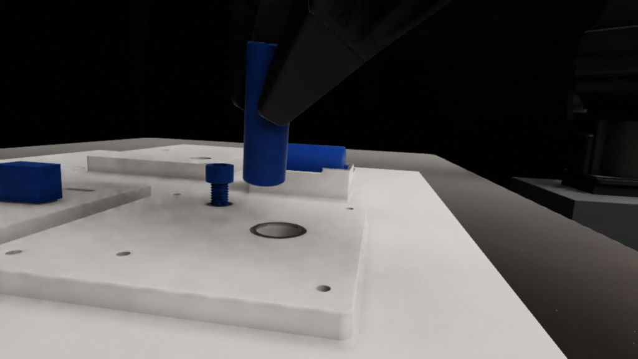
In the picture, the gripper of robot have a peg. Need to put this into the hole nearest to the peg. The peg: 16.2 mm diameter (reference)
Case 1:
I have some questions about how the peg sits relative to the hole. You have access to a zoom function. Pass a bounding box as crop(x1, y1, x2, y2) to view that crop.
crop(130, 0, 380, 250)
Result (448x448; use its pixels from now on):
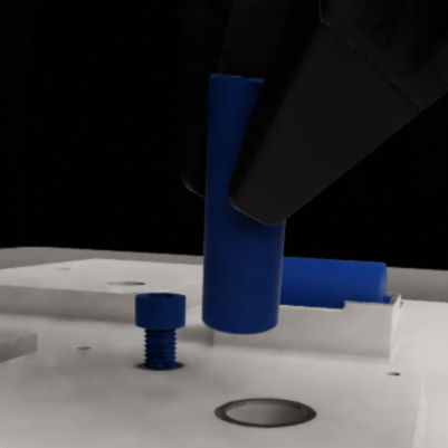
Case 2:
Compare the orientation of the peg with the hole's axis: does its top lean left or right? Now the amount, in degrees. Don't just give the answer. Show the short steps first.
Bottom at [240, 321]
30 mm back along its center line: [247, 179]
If it were straight, that would be at [243, 178]
The difference has a component of 4.3 px right
At about 4.99 px/mm, that's 4.3 / 4.99 = 0.9 mm
Its top leans asin(0.9 / 30) = 2° that way, so its bottom points left
Answer: Right, 2°
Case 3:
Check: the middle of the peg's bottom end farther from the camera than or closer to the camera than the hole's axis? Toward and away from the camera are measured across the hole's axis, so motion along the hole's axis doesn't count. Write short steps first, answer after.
Bottom at [240, 321], hole at [266, 411]
Gap along the axis ≈ 18.6 mm
Pushed straight in, it lands at [238, 405]
Its miss has a component of 5.6 px farther from the camera
Scale that way ≈ 1.35 px/mm
Offset = 5.6 / 1.35 = 4.1 mm
Answer: Farther
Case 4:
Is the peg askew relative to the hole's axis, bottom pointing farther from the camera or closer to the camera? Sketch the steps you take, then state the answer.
If it were straight, the peg would be seen about 81° from end-on
It's seen about 70° from end-on
Its top leans 81 - 70 = 11° closer to the camera, so its bottom points farther from the camera
Answer: Farther
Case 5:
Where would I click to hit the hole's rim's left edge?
[225, 411]
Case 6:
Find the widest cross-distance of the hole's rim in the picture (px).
81 px
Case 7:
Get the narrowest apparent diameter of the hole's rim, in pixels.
24 px
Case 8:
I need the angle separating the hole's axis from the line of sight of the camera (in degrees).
73°
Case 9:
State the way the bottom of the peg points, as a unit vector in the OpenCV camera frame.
[-0.10, 0.94, 0.34]
